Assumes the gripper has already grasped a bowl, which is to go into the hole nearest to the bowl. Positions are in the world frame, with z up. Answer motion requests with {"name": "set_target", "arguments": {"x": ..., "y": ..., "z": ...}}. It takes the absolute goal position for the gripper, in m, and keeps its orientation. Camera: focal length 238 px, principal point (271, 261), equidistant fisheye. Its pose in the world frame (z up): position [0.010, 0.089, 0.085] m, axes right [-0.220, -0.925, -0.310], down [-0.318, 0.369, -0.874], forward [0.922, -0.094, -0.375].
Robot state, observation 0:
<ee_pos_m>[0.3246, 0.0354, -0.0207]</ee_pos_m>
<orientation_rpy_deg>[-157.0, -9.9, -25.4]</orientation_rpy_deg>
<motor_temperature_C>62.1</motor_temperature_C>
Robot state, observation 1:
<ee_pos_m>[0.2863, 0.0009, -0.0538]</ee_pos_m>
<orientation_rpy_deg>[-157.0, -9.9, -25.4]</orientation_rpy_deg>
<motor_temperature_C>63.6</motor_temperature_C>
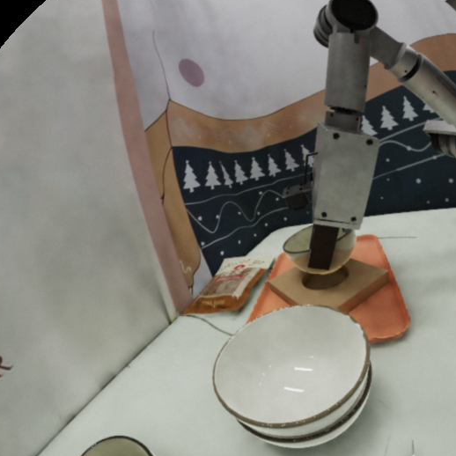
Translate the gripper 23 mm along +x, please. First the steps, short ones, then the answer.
Now at [0.2863, 0.0009, -0.0538]
Move by [0.0230, 0.0000, 0.0000]
x: 0.2863 + 0.0230 = 0.3093
y: 0.0009 + 0.0000 = 0.0009
z: -0.0538 + 0.0000 = -0.0538
Answer: {"name": "set_target", "arguments": {"x": 0.3093, "y": 0.0009, "z": -0.0538}}

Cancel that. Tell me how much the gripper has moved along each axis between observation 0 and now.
[-0.0383, -0.0345, -0.0331]

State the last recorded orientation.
[-157.0, -9.9, -25.4]
